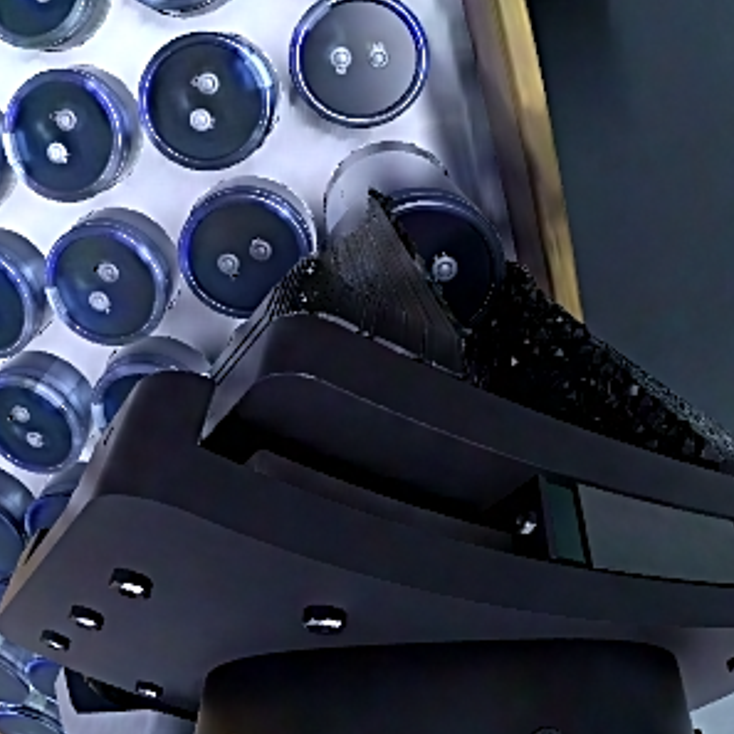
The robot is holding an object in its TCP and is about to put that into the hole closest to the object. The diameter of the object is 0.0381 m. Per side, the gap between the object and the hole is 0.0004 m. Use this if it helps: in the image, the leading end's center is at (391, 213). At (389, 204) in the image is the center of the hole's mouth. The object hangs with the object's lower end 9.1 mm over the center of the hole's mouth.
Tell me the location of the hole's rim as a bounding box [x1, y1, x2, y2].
[324, 140, 452, 265]
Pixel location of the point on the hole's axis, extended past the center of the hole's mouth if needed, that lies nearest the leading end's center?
(393, 211)
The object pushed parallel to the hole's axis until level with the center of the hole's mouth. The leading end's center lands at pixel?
(387, 206)
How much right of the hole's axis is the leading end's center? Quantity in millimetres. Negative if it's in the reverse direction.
-0.6
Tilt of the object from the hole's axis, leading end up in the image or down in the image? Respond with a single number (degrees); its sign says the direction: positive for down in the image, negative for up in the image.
-3
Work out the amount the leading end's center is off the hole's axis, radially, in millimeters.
0.9 mm
